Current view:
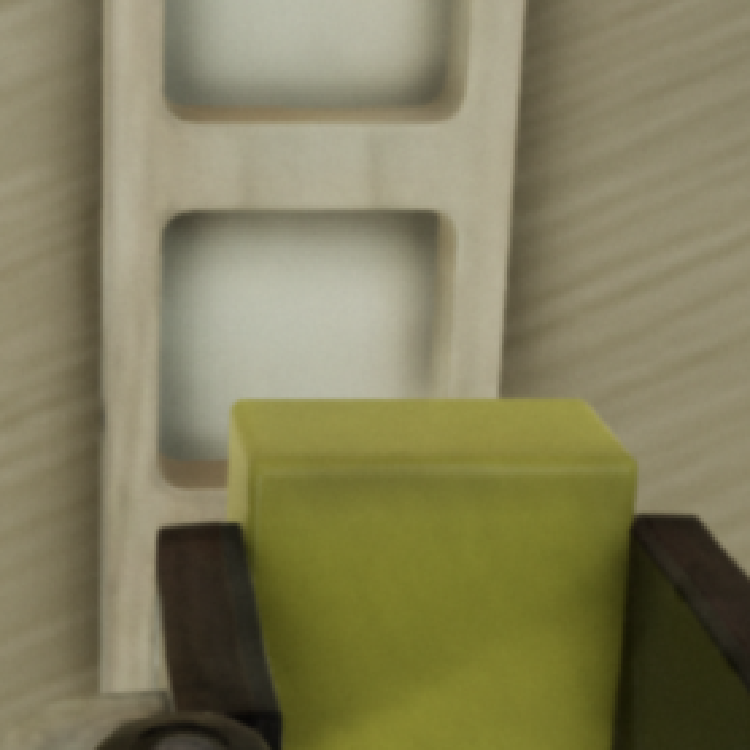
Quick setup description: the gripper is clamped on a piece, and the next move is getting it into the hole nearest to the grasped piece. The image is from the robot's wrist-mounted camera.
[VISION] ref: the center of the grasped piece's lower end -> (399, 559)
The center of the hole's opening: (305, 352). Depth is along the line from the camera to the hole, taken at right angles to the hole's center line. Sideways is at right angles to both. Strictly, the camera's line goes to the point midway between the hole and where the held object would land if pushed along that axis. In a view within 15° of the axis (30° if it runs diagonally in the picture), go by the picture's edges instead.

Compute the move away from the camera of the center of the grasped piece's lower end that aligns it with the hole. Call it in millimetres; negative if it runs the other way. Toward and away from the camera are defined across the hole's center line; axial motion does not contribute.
11
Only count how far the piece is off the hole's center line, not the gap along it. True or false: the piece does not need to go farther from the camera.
False
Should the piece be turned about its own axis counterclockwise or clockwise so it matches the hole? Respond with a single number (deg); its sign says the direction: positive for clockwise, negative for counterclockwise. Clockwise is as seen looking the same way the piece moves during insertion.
0
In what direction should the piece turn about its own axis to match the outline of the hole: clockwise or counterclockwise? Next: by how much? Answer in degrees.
0°
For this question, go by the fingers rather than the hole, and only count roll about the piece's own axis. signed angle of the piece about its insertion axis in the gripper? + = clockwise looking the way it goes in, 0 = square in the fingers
+2°
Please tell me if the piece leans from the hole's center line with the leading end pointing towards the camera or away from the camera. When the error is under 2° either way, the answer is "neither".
neither
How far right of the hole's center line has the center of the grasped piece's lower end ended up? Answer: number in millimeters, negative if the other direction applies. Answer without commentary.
-1
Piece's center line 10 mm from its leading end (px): (421, 605)
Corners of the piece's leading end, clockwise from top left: (228, 395), (587, 394), (560, 713), (218, 717)
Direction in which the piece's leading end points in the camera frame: [-0.07, -0.28, 0.96]
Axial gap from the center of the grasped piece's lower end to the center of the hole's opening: 92 mm
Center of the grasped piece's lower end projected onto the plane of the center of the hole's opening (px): (267, 285)
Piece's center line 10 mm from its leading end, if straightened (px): (422, 605)
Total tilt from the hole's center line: 1°
